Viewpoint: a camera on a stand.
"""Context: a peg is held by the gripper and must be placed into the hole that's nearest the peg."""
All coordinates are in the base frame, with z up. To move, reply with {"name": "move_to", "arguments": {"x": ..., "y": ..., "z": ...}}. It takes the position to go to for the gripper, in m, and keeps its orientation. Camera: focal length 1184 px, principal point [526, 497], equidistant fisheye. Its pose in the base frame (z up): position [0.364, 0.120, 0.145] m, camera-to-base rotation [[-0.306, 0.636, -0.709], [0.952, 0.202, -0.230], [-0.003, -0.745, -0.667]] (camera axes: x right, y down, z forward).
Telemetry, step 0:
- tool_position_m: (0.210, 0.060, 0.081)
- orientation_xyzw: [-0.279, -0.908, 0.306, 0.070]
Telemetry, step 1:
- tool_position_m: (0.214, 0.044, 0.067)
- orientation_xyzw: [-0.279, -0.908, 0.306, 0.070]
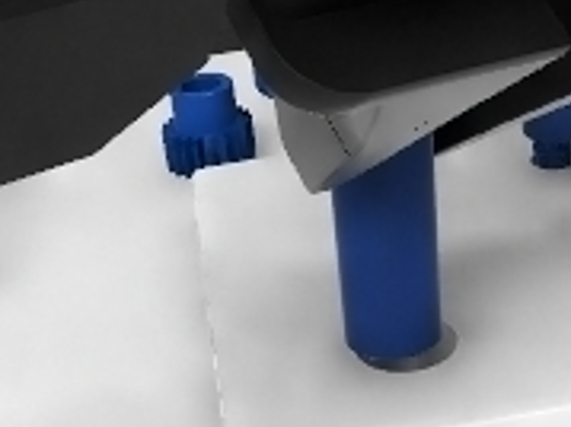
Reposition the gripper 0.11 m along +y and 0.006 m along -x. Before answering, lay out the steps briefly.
Now at (0.214, 0.044, 0.067)
Move by (-0.006, 0.110, 0.000)
x: 0.214 - 0.006 = 0.208
y: 0.044 + 0.110 = 0.154
z: 0.067 + 0.000 = 0.067
=> {"name": "move_to", "arguments": {"x": 0.208, "y": 0.154, "z": 0.067}}
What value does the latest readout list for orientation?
[-0.279, -0.908, 0.306, 0.070]
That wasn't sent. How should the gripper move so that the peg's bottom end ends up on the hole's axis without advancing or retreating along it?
{"name": "move_to", "arguments": {"x": 0.213, "y": 0.046, "z": 0.067}}
